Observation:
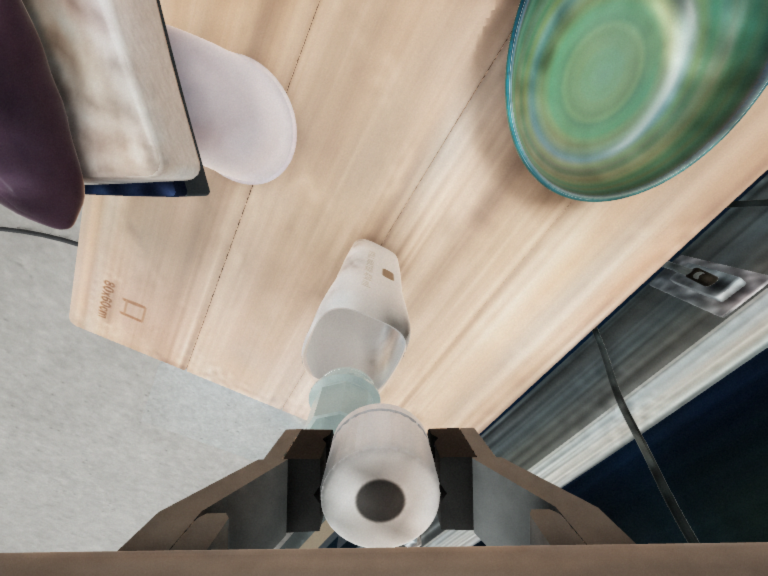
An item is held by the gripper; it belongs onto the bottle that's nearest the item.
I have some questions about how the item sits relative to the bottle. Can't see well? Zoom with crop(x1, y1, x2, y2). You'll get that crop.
crop(290, 276, 590, 576)
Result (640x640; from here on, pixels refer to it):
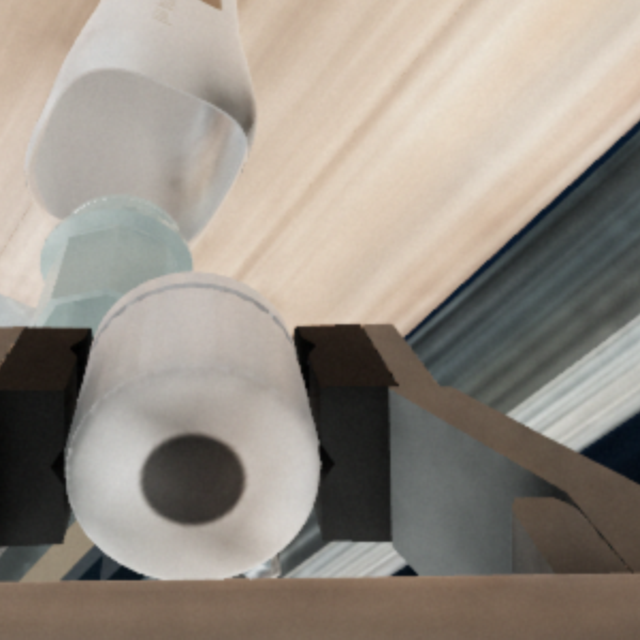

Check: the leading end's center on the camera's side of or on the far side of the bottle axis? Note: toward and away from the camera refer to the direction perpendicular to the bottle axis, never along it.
Camera's side

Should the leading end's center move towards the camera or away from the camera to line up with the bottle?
Away

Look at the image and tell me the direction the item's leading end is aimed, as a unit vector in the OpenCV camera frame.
[-0.01, -0.15, 0.99]

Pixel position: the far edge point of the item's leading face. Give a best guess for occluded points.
(182, 453)

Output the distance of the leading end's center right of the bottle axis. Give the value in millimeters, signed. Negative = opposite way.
15.0

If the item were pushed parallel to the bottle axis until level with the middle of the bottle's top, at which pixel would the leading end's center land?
(193, 313)

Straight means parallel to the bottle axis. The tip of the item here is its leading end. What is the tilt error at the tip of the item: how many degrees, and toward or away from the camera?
14° away from the camera

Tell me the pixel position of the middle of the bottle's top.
(103, 343)

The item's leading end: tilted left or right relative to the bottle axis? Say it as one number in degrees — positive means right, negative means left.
1

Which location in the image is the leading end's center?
(193, 364)

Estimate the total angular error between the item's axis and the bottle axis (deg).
14
